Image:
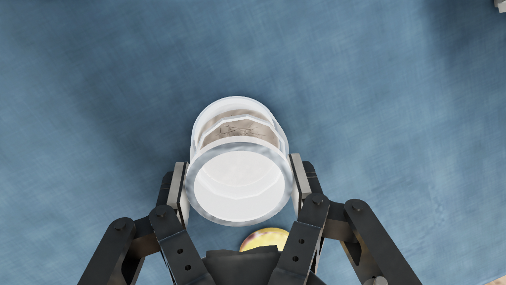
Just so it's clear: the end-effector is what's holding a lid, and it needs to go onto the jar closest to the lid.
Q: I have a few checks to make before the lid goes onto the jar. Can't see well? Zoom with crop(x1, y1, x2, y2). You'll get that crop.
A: crop(130, 90, 310, 270)
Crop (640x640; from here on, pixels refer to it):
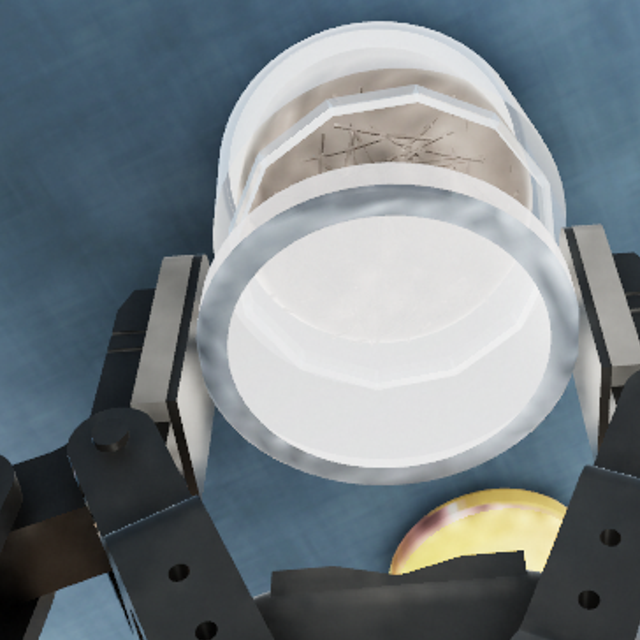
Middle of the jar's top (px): (396, 250)
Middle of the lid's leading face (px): (389, 323)
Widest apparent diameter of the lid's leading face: 373 px
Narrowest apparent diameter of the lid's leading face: 295 px
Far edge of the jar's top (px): (428, 384)
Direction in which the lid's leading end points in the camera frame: [-0.07, -0.52, 0.85]
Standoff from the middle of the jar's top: 6 mm
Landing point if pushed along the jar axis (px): (385, 304)
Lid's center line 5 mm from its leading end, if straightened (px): (392, 339)
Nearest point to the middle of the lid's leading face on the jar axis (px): (401, 267)
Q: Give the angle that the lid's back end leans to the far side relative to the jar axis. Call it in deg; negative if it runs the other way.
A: +6
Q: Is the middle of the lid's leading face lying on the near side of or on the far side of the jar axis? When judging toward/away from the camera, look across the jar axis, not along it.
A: Far side
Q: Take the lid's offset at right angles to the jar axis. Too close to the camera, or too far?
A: Too far.
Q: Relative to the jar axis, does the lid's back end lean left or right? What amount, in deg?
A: 6 degrees left
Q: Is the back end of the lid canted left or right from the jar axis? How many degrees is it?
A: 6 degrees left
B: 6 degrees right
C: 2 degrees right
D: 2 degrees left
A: A
